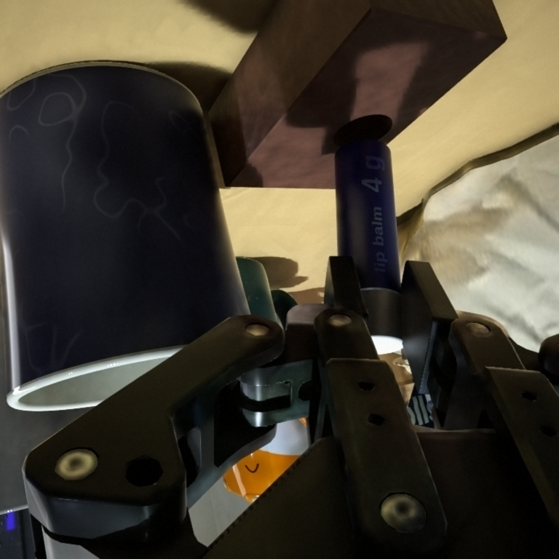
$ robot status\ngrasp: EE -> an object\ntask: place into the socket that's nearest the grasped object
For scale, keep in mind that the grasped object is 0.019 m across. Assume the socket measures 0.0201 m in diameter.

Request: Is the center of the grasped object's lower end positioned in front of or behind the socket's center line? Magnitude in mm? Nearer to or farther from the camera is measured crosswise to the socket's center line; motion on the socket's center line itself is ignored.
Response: Behind, 6 mm

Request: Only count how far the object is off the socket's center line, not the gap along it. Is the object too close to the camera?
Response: No.

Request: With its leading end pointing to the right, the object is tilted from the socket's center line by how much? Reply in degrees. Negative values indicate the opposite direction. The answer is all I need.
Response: 11

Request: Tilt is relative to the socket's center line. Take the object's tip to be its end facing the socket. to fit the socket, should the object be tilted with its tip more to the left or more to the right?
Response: left

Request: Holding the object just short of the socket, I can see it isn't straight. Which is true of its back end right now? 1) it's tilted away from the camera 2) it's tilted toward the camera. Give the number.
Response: 2

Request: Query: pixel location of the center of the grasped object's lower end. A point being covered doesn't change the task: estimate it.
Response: (362, 155)

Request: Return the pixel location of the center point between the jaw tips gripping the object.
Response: (373, 288)

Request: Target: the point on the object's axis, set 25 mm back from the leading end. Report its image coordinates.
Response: (365, 220)

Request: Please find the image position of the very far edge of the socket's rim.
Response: (366, 145)

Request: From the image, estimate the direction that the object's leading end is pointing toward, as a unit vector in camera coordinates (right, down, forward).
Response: [0.01, -0.92, 0.38]

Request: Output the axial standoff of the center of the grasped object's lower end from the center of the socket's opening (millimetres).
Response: 5 mm

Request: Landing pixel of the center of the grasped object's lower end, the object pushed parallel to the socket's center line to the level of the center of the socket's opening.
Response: (358, 142)
